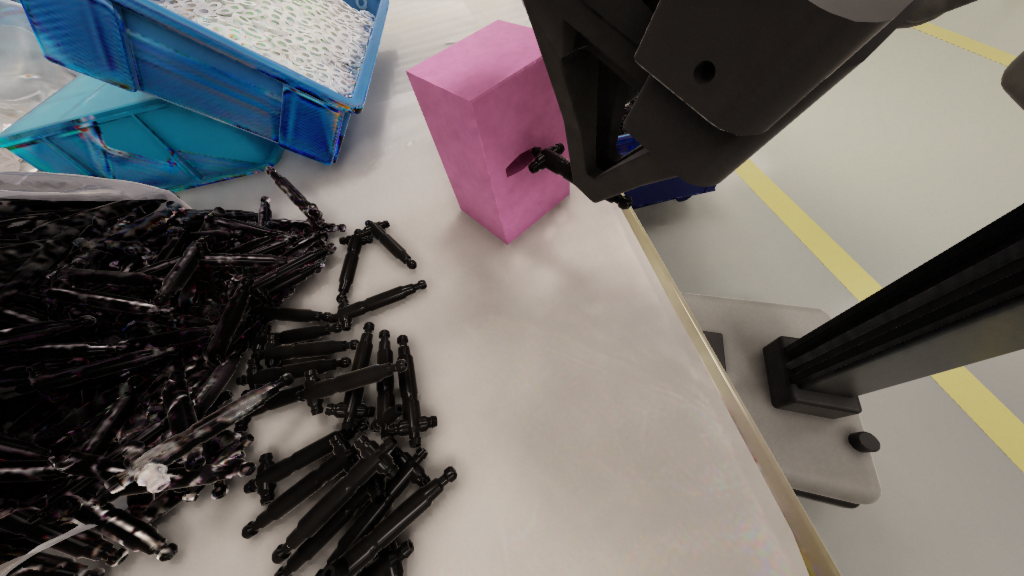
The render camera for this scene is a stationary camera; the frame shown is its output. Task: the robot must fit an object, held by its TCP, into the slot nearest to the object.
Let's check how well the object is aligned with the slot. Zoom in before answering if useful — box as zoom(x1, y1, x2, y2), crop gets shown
zoom(400, 30, 630, 260)
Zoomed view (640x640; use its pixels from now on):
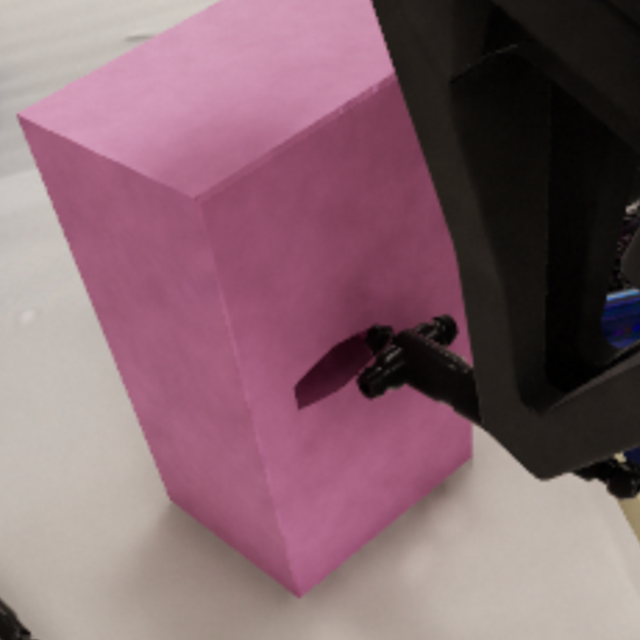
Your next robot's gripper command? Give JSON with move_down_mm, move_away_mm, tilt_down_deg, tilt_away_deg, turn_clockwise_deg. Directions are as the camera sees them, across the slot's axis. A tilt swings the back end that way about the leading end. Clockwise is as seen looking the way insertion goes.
{"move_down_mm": 7.4, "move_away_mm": -1.7, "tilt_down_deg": -2, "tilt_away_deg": -1, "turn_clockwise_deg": 0}
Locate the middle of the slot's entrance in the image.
(338, 367)
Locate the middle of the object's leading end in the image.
(373, 336)
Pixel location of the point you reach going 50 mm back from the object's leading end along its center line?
(596, 463)
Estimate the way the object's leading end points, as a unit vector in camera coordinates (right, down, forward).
[-0.67, -0.59, 0.45]
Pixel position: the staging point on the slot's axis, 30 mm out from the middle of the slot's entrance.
(460, 434)
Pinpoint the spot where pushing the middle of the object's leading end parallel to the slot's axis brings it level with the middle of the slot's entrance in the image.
(362, 330)
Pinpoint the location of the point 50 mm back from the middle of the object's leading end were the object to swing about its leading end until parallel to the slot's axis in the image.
(599, 453)
